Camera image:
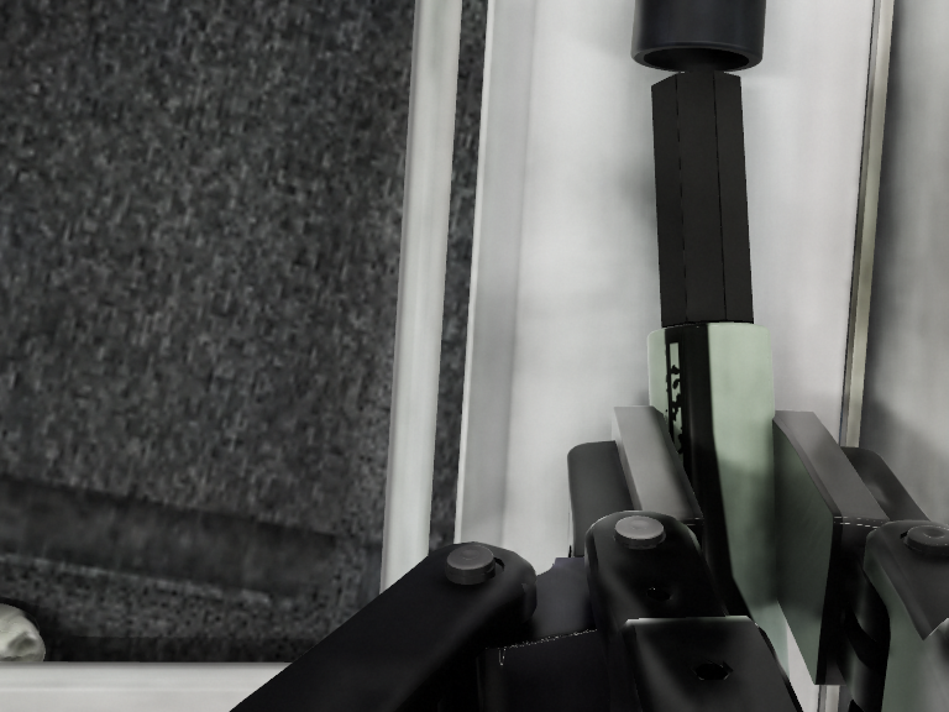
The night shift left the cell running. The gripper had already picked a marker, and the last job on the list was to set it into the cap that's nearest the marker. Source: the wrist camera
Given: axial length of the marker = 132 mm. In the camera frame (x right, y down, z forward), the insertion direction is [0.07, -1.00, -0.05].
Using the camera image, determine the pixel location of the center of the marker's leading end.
(696, 87)
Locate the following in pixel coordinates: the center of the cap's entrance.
(695, 60)
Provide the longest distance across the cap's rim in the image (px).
107 px
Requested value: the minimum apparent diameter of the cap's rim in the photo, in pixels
24 px
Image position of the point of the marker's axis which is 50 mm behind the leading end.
(712, 424)
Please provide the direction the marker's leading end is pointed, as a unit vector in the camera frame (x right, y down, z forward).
[-0.02, -0.99, 0.13]
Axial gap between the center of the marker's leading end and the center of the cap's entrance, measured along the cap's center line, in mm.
3.3 mm
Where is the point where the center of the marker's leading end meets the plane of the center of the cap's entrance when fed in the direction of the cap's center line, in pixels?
(697, 65)
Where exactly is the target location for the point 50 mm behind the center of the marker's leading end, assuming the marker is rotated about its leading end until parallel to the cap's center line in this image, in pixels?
(670, 422)
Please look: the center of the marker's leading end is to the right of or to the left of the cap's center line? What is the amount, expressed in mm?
Right, 0.4 mm
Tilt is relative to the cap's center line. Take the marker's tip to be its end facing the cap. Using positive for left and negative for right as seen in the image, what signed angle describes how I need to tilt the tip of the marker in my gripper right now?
-7°
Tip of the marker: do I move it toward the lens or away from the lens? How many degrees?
Toward the lens, 9°
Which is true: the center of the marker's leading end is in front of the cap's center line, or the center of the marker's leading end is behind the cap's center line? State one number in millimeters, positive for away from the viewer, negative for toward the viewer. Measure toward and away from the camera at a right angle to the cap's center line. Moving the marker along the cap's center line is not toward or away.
3.3
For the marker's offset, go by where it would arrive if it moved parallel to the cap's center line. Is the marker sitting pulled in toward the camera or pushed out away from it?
Pushed out away from the camera, 3.3 mm.
